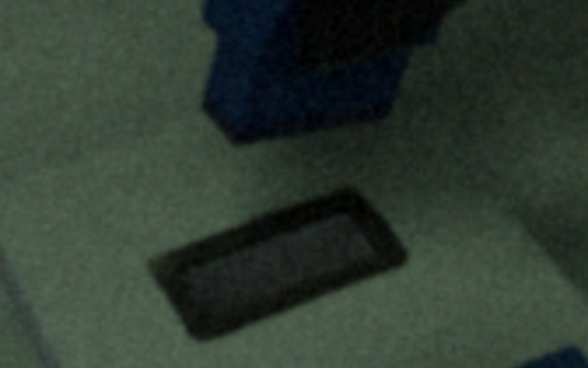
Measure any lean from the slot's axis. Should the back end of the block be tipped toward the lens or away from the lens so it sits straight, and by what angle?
Toward the lens, 10°
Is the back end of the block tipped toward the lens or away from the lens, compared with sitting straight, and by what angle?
Away from the lens, 10°
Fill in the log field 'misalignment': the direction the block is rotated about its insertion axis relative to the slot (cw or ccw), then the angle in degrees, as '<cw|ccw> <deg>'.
ccw 4
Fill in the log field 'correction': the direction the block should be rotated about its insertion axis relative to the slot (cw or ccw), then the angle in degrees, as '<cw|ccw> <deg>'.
cw 4
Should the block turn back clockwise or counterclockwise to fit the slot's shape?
clockwise
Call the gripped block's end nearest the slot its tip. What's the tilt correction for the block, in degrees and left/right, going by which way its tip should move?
13° right
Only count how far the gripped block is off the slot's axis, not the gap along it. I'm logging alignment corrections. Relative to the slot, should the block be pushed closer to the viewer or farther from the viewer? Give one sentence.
It should be pushed closer to the viewer.
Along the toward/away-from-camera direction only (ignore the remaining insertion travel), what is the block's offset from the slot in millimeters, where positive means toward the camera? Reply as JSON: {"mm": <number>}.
{"mm": -7.8}
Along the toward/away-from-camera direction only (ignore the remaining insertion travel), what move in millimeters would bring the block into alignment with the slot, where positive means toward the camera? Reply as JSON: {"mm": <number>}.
{"mm": 7.8}
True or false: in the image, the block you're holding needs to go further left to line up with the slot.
True
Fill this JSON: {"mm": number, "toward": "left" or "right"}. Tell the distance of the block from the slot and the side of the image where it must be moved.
{"mm": 1.4, "toward": "left"}
